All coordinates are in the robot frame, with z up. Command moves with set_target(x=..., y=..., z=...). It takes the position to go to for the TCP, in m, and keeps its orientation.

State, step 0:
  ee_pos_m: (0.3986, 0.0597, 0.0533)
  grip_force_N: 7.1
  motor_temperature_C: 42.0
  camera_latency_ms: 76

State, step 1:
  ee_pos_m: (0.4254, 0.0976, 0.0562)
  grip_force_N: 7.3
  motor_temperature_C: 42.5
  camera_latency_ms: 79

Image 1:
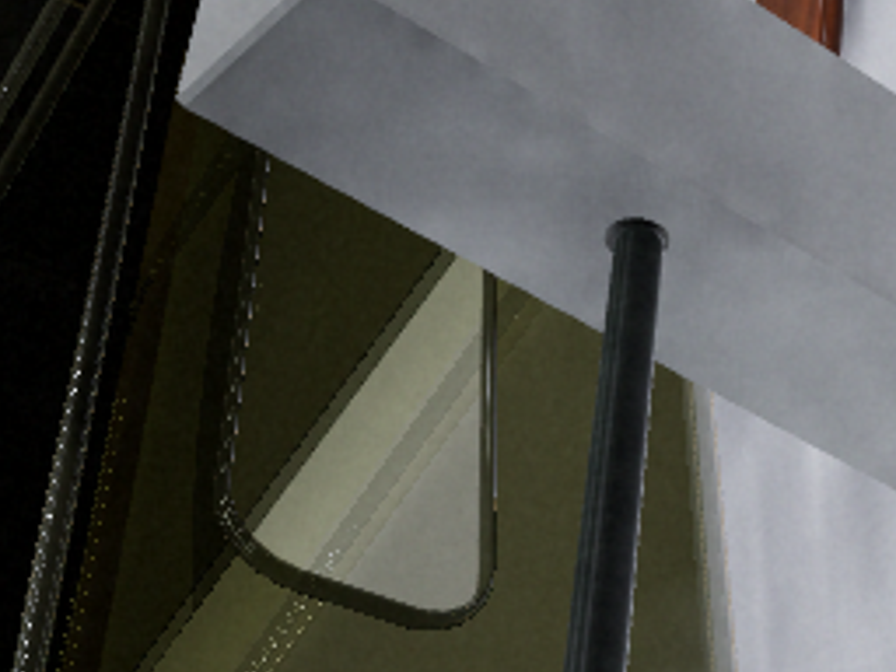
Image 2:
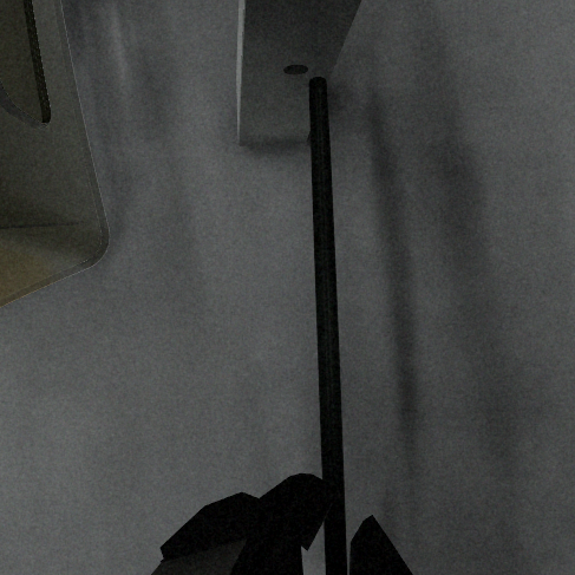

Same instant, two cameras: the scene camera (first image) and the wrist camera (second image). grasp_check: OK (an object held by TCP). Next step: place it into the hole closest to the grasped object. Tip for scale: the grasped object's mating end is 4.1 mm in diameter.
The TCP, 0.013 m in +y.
set_target(x=0.4254, y=0.1106, z=0.0562)
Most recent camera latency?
79 ms
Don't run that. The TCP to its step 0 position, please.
set_target(x=0.3986, y=0.0597, z=0.0533)
